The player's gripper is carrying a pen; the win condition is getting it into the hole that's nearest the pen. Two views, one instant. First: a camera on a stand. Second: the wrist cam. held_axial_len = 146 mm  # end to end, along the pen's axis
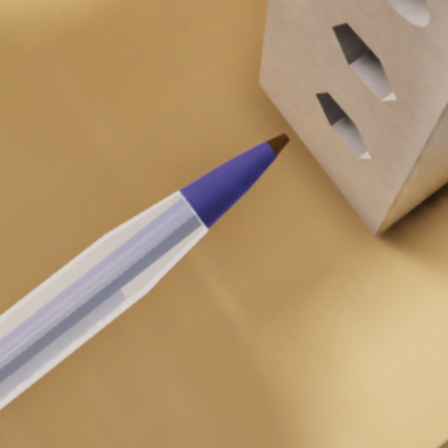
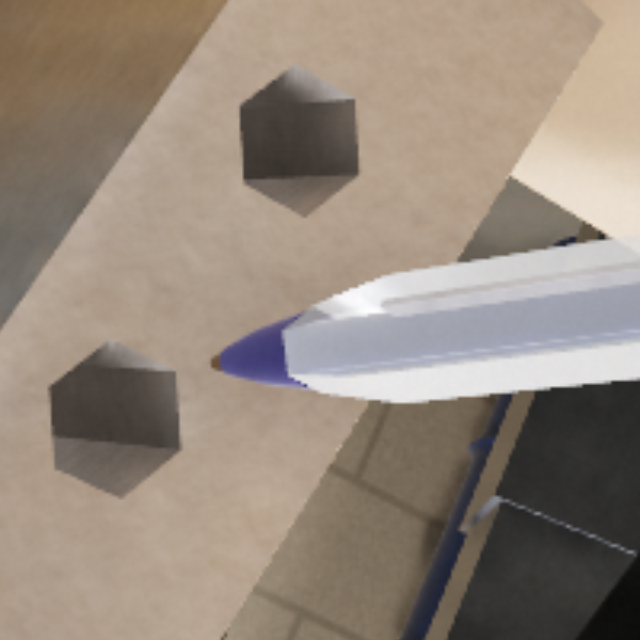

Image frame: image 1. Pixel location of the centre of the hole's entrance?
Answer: (363,62)
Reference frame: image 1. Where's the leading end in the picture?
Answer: (288,135)
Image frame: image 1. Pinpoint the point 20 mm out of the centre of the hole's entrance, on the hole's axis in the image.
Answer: (214,169)
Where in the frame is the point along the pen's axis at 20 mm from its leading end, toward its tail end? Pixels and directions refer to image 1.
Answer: (140,251)
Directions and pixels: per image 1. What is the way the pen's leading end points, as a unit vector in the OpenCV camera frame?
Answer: [0.78, -0.58, 0.25]
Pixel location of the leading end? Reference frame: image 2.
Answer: (215,363)
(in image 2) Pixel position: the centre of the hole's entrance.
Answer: (116,418)
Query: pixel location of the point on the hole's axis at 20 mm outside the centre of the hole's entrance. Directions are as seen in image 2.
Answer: (254,431)
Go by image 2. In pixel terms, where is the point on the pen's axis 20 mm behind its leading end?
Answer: (377,341)
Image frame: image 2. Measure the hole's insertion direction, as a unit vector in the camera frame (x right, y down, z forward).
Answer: [-0.62, 0.01, 0.78]
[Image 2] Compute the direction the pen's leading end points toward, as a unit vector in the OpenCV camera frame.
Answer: [-0.65, 0.10, 0.75]
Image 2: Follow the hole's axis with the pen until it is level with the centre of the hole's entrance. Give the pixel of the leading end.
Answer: (143,359)
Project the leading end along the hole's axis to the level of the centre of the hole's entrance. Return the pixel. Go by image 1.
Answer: (363,81)
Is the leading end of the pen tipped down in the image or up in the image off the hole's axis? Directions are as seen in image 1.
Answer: Up
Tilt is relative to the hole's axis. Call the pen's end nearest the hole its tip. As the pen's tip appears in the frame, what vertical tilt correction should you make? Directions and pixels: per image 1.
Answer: Tip tilted down
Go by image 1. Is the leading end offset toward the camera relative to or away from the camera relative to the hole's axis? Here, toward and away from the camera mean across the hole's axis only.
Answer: Away
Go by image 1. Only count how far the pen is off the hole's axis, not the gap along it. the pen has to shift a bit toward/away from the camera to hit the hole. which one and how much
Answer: toward, 4.5 mm
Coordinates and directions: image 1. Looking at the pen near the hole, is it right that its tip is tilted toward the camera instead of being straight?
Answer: Yes
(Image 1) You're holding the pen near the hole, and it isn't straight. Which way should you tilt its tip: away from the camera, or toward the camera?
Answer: away
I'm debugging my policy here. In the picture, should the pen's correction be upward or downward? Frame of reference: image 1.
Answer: Upward
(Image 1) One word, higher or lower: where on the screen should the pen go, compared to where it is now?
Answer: higher
